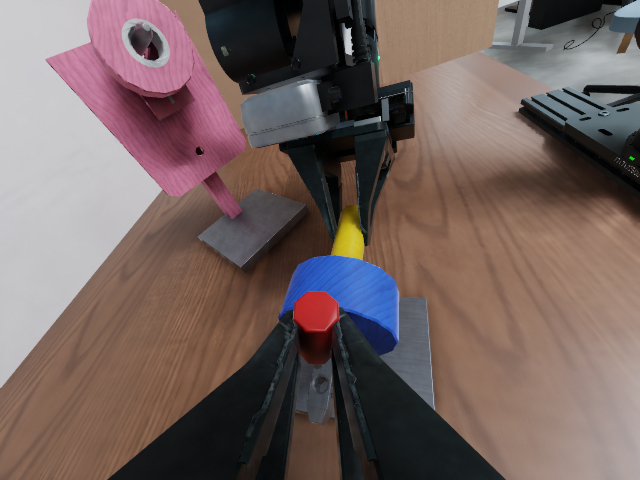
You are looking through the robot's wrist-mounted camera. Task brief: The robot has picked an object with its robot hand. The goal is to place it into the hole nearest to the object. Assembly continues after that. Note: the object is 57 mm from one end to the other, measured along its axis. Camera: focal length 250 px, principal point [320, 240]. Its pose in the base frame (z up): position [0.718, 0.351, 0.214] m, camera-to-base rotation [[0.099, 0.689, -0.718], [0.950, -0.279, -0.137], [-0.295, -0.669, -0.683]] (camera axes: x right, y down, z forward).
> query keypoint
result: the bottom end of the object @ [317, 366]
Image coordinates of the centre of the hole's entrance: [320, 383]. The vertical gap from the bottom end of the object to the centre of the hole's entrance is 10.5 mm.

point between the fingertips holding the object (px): [317, 320]
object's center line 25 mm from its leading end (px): [317, 347]
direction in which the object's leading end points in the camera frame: [0.00, 0.69, 0.72]
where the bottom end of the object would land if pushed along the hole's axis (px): [323, 373]
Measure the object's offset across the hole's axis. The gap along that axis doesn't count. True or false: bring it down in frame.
True
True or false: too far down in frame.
False
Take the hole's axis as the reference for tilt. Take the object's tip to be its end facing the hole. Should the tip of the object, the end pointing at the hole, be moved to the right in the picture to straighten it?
Yes
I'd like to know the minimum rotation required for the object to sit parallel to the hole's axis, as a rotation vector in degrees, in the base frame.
[17, -2, 0]
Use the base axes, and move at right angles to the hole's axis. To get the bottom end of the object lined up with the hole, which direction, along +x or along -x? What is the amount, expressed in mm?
4.4 mm +x
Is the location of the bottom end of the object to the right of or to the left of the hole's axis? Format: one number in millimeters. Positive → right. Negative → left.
1.7
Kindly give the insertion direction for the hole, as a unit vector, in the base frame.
[0.00, 0.00, -1.00]
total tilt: 17°
